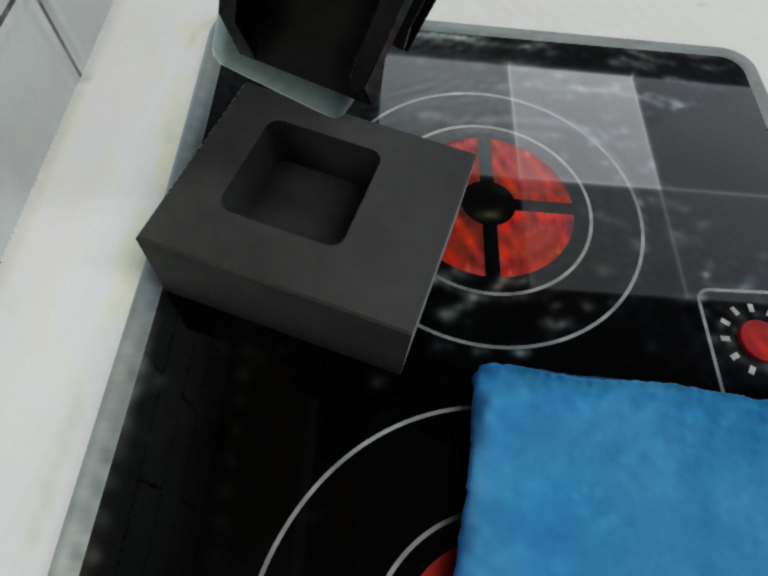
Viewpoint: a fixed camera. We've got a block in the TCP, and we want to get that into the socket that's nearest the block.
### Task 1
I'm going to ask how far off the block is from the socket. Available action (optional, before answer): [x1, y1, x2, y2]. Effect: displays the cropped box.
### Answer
[40, 0, 440, 400]
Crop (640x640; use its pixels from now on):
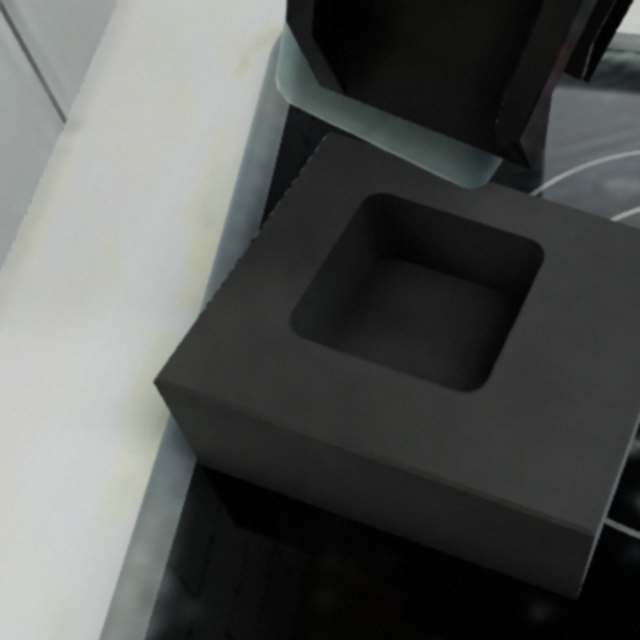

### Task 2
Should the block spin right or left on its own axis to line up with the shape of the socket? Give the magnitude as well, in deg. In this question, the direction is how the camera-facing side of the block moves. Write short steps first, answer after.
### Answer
Across its leading end, its midline runs from (315, 63) to (507, 157)
Matched to the socket, that would run from (316, 62) to (506, 158)
So it's rolled about 2° right
Answer: left, 2°

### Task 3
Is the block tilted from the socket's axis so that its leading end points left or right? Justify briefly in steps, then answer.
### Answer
Leading end at (412, 110)
10 mm back along its center line: (435, 26)
If it were straight, that would be at (406, 32)
The difference has a component of 30.0 px right
At about 9.45 px/mm, that's 30.0 / 9.45 = 3.2 mm
Its rear end leans asin(3.2 / 10) = 19° that way, so its leading end points left
Answer: left

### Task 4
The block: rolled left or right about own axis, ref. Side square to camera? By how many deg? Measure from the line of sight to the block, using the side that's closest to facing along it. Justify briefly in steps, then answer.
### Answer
Across its leading end, its midline runs from (315, 63) to (507, 157)
Square to the camera, that would run from (307, 72) to (511, 147)
So it's rolled about 13° left
Answer: left, 13°

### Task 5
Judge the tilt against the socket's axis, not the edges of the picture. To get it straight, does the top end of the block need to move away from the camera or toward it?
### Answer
Toward

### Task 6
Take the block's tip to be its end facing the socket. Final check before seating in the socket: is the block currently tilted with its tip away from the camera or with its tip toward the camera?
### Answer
It is tilted with its tip 12° toward the camera.
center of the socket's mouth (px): (421, 286)
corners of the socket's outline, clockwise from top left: (370, 187), (550, 245), (478, 398), (279, 330)
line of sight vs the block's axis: 63°
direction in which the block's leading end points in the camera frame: [-0.36, 0.64, 0.68]
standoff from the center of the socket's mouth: 31.5 mm
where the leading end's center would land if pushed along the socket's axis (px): (425, 288)
